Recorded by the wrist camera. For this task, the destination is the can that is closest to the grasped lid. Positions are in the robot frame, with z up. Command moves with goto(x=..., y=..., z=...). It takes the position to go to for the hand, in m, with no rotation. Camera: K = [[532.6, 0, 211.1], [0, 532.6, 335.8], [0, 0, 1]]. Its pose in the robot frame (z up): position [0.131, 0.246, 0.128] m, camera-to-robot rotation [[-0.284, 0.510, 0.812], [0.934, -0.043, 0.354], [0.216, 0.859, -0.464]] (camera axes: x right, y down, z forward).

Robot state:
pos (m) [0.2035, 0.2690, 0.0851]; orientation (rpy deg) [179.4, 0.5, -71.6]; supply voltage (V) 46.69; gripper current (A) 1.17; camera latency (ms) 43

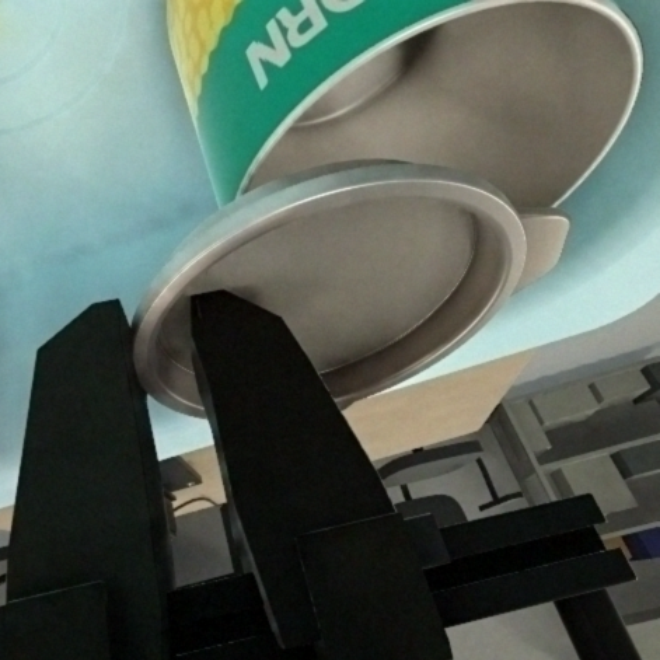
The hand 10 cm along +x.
goto(x=0.3035, y=0.2690, z=0.0851)
